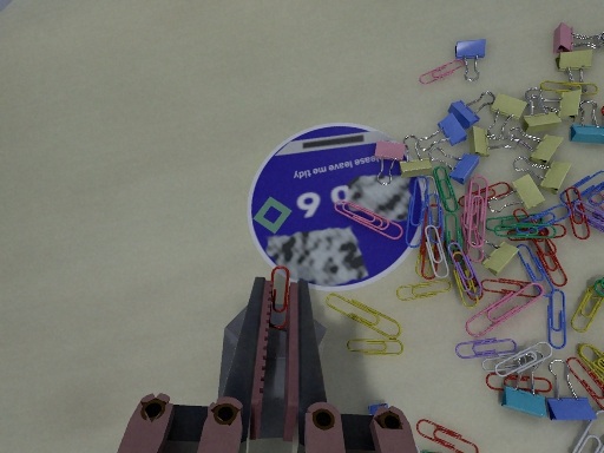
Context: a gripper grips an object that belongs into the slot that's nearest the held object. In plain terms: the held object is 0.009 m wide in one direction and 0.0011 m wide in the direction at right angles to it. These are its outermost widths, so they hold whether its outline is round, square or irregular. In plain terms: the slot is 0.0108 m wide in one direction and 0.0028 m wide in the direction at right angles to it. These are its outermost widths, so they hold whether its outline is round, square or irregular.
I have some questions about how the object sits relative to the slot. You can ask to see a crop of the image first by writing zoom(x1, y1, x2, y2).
zoom(210, 240, 330, 360)
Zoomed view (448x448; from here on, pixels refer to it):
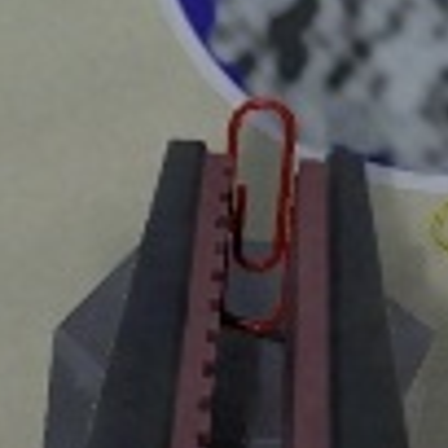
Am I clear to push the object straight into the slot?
No. Tilt the object's rear end 3° to the right and 8° away from the viewer, pivoting on its leading end. Roll it 23° clockwise, as seen from its rear end. Shift the object 6 mm away from the viewer. Then push it straight in.
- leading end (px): [250, 331]
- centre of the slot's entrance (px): [251, 327]
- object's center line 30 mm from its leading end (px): [269, 126]
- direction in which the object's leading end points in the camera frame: [-0.10, 0.88, 0.46]
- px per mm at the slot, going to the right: 8.0
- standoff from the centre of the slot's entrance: 4 mm
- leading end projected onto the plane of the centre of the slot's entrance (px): [246, 356]
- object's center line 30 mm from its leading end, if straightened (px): [284, 108]
